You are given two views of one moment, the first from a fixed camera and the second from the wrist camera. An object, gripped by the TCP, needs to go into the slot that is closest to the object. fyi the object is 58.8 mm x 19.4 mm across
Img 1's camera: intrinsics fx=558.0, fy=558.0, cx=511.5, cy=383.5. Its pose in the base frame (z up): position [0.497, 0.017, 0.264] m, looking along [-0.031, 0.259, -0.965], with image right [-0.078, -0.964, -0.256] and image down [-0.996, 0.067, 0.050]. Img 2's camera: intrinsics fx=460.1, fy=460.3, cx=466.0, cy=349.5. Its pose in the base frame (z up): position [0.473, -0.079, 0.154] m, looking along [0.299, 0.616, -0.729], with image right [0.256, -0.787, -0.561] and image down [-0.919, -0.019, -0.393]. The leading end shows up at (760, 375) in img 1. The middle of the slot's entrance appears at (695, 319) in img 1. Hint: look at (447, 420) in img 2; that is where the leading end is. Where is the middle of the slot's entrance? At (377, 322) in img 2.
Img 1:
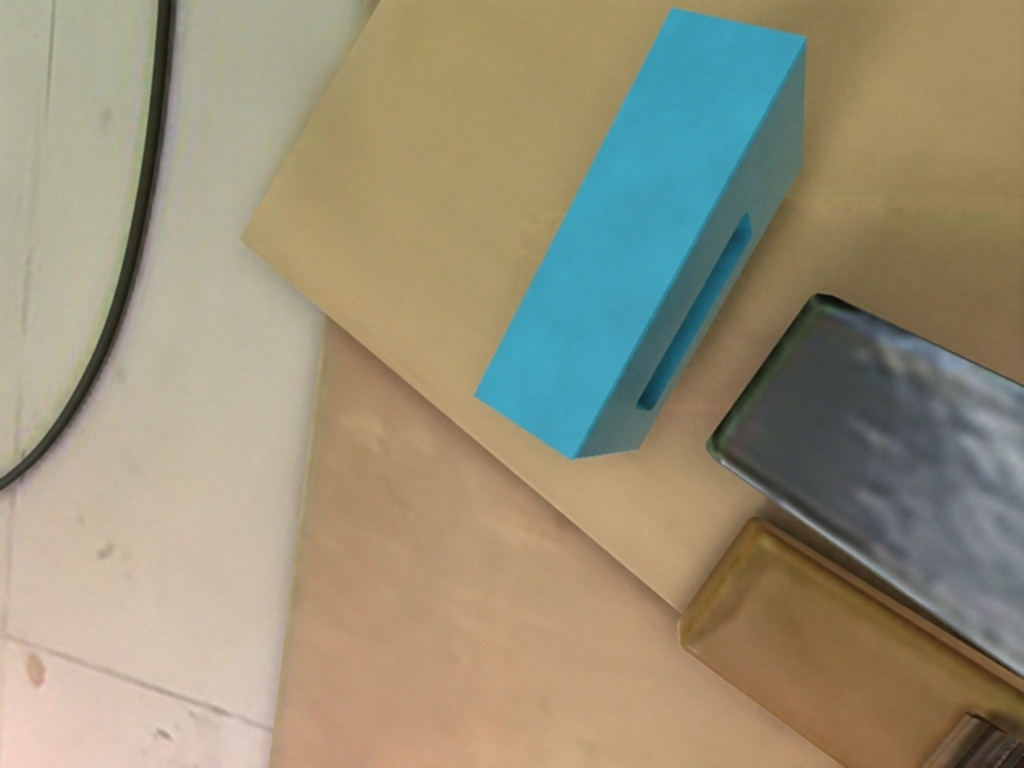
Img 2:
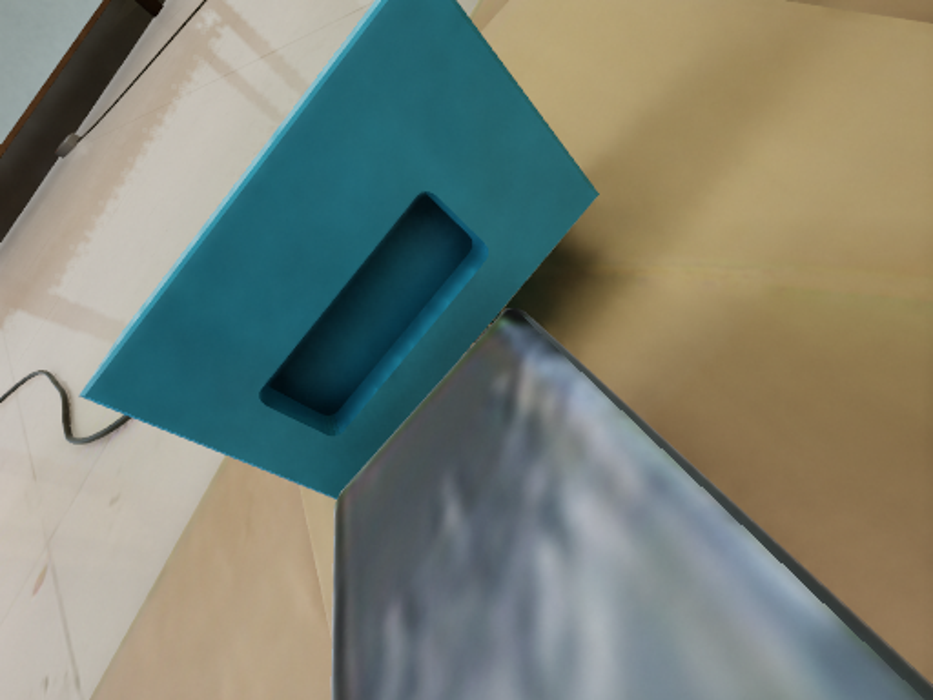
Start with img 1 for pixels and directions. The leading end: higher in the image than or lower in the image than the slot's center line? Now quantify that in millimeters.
6.5 mm lower

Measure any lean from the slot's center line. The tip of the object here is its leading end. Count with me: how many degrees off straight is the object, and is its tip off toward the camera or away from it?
7 degrees, away from the camera.

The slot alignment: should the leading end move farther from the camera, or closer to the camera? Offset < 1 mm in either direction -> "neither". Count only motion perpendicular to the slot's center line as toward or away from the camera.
closer

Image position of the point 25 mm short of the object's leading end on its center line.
(837, 420)

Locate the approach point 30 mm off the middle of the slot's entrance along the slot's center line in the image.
(792, 365)

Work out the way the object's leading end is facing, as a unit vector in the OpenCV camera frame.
[-0.67, -0.54, 0.51]

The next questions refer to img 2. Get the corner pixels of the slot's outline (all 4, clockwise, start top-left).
(425, 185), (493, 251), (336, 440), (253, 399)

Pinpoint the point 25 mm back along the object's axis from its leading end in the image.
(476, 497)

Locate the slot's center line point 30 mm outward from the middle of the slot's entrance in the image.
(411, 379)

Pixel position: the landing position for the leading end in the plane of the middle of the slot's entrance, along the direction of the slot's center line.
(418, 375)

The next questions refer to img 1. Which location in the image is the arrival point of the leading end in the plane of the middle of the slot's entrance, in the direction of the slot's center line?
(695, 343)

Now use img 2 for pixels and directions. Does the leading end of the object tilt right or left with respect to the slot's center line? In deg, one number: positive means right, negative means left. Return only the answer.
8

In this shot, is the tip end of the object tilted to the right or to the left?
It's tilted to the right.
